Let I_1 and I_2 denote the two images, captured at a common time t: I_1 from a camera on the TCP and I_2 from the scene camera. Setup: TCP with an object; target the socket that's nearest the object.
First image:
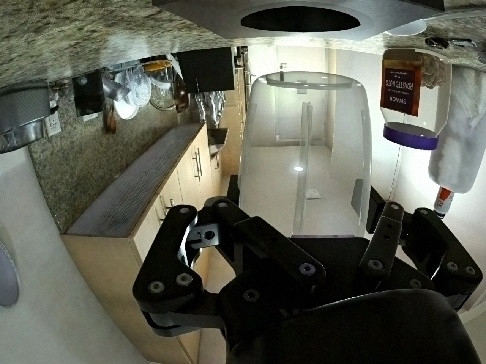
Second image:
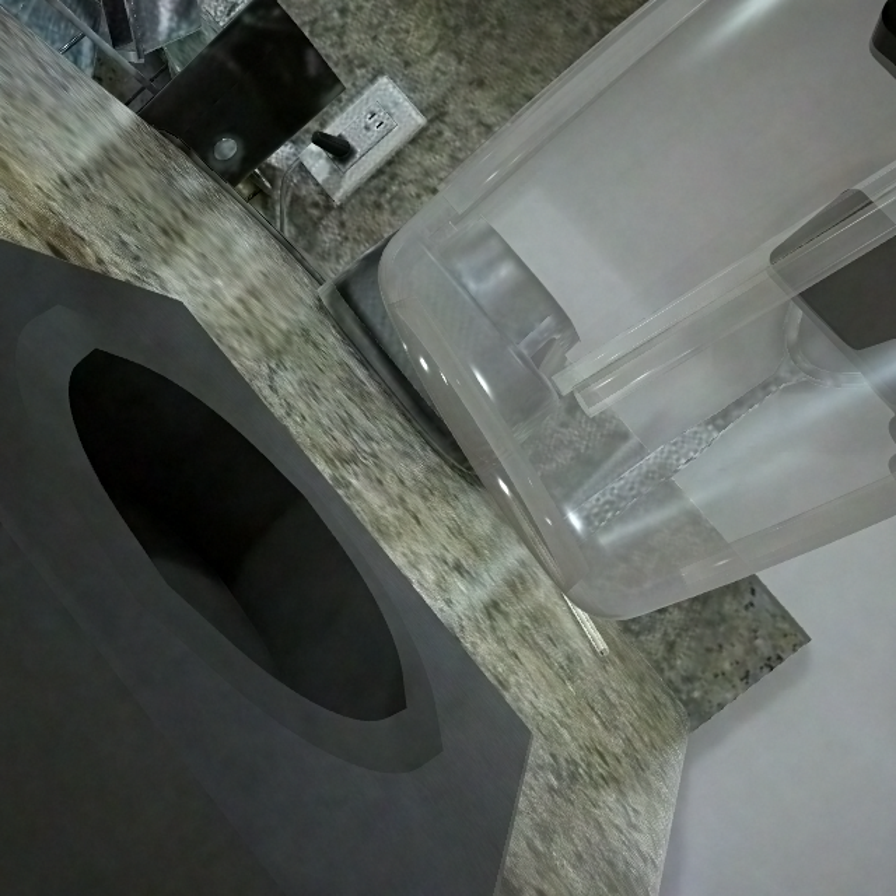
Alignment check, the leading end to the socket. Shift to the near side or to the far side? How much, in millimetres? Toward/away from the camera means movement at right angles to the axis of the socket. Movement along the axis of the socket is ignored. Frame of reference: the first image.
14 mm to the far side
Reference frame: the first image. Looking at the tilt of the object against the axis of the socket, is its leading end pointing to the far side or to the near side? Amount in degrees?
8° to the far side
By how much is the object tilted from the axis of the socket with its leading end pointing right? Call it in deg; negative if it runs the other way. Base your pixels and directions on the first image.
+1
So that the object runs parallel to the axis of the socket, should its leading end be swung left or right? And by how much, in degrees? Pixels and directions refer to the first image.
1° left
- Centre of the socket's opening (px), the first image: [300, 22]
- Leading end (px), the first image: [309, 78]
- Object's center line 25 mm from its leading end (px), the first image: [308, 119]
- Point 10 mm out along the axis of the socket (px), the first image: [300, 36]
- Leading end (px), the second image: [477, 446]
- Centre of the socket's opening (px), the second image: [252, 529]
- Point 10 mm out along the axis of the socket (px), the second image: [296, 490]
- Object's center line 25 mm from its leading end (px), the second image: [616, 360]
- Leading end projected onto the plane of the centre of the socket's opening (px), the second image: [298, 598]
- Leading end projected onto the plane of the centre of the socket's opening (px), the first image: [307, 17]
